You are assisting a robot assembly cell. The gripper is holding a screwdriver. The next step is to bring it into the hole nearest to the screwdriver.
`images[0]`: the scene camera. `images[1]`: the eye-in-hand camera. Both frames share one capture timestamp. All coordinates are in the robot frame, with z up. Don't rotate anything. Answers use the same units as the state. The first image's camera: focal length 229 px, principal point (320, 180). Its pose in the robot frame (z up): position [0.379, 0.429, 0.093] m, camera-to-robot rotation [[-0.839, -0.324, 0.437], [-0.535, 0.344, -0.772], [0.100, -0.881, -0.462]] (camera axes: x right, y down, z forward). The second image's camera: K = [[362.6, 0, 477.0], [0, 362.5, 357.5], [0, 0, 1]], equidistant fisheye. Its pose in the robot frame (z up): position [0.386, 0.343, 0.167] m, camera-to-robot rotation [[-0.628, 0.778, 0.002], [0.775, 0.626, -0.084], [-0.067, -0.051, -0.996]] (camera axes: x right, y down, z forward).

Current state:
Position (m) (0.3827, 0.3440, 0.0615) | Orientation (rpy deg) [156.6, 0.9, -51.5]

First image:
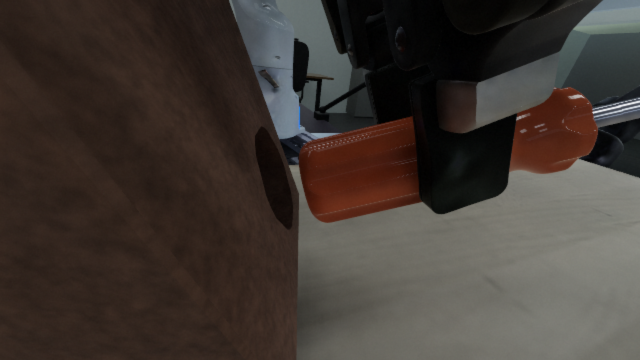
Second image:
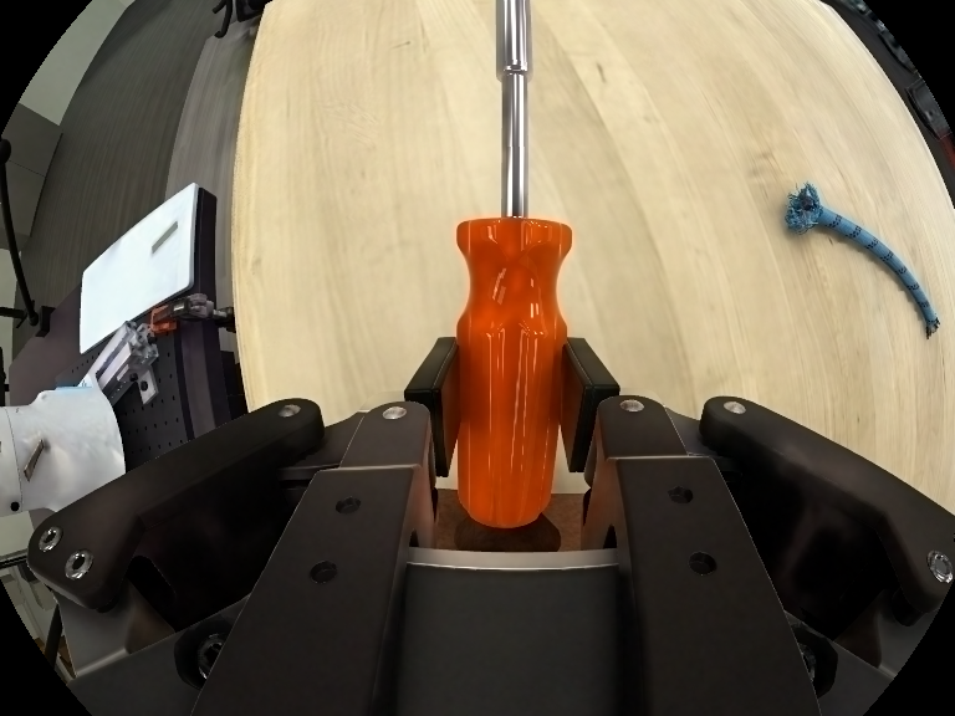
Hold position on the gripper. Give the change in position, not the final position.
(0.0000, 0.0000, 0.0000)
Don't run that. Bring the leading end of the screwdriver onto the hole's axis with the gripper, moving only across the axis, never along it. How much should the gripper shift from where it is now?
(0.0006, 0.0029, 0.0060)
